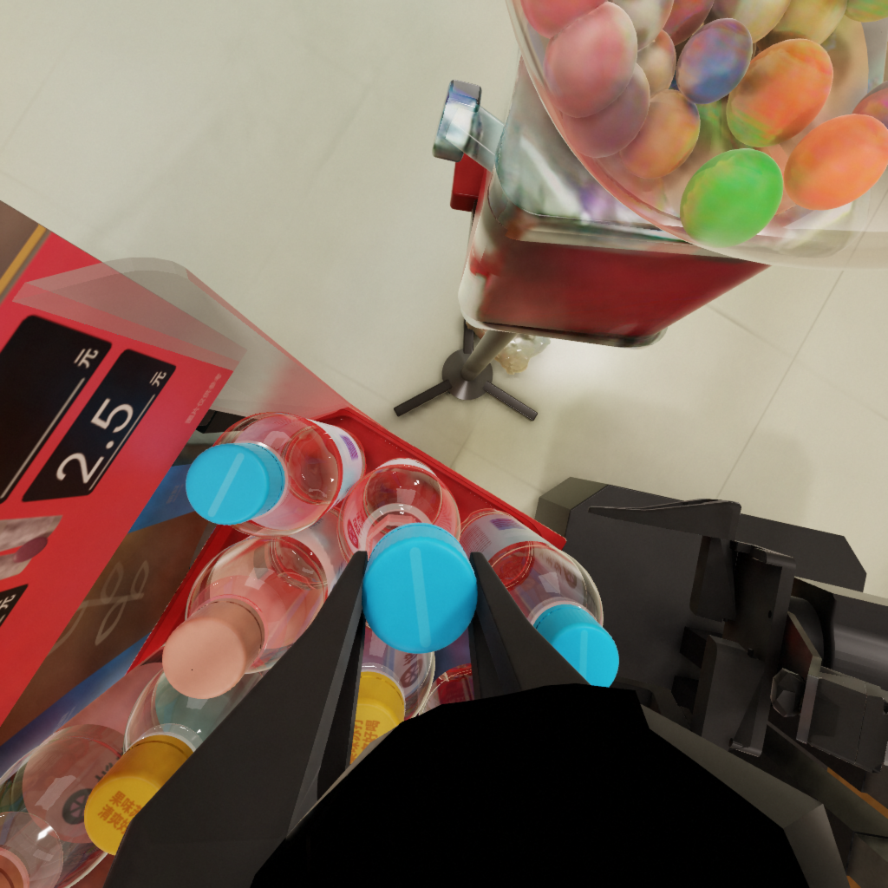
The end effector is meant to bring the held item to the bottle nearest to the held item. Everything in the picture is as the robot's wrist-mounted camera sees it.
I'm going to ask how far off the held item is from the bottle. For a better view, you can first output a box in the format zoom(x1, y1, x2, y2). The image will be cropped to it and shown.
zoom(360, 480, 530, 650)
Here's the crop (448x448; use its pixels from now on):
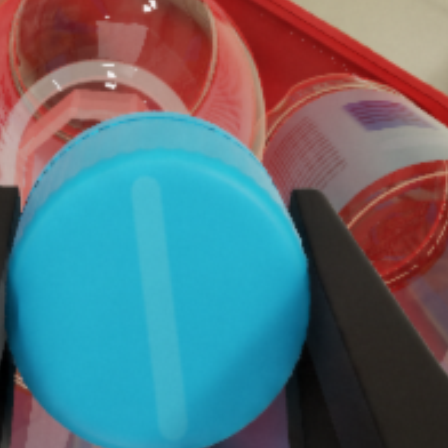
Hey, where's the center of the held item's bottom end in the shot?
x=153, y=246
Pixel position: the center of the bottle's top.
x=95, y=191
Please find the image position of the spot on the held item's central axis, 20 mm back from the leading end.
x=159, y=306
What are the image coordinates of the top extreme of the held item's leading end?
x=153, y=111
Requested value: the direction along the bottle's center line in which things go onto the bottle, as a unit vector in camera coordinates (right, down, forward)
[-0.07, 0.00, 1.00]
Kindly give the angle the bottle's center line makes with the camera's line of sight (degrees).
13°
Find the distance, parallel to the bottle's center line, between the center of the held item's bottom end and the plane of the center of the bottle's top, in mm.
Unclear when looking along the axis: about 29 to 47 mm. A look from the side would help.
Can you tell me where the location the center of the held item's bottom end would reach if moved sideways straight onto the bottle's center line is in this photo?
x=85, y=269
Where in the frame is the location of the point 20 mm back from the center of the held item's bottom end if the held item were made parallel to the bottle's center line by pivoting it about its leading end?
x=157, y=306
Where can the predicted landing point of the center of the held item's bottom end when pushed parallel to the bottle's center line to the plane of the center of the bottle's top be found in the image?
x=148, y=173
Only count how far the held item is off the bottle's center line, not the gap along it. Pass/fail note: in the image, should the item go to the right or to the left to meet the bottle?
To the left
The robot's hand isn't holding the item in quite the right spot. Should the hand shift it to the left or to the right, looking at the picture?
It should shift it to the left.
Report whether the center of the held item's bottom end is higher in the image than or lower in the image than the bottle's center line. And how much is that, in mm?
Higher, 2.3 mm
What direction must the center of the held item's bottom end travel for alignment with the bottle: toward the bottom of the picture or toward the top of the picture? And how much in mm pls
Down, 2.3 mm
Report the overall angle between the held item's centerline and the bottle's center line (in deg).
0°
